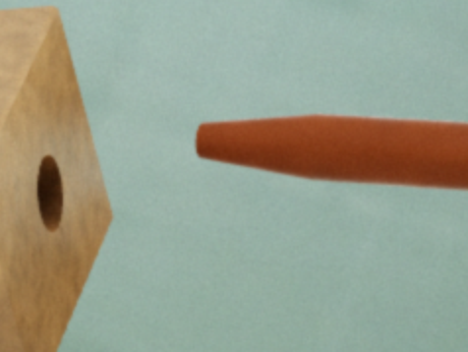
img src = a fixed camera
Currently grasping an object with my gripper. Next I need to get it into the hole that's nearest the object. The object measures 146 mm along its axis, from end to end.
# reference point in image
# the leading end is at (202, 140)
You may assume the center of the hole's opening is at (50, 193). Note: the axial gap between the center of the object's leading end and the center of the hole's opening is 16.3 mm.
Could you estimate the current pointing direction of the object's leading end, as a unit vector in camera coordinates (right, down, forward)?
[-0.92, -0.05, 0.38]

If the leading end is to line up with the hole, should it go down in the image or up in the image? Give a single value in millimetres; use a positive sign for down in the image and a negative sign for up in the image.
4

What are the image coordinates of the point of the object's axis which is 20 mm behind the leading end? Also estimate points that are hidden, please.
(394, 150)

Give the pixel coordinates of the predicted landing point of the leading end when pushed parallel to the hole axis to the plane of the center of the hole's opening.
(46, 151)

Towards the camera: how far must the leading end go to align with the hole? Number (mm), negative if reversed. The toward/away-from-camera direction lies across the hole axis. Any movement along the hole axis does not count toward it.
0

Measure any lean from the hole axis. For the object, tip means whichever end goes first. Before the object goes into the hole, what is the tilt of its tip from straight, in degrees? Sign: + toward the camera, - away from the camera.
-4.8°

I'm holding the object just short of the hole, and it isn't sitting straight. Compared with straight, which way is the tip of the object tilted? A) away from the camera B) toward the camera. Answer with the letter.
A

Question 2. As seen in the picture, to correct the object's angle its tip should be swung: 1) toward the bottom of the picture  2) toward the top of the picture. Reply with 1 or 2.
1

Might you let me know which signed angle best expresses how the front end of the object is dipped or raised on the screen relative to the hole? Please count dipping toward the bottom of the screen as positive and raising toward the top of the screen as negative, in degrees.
-6.4°

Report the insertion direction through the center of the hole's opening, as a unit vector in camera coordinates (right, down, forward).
[-0.95, 0.06, 0.30]
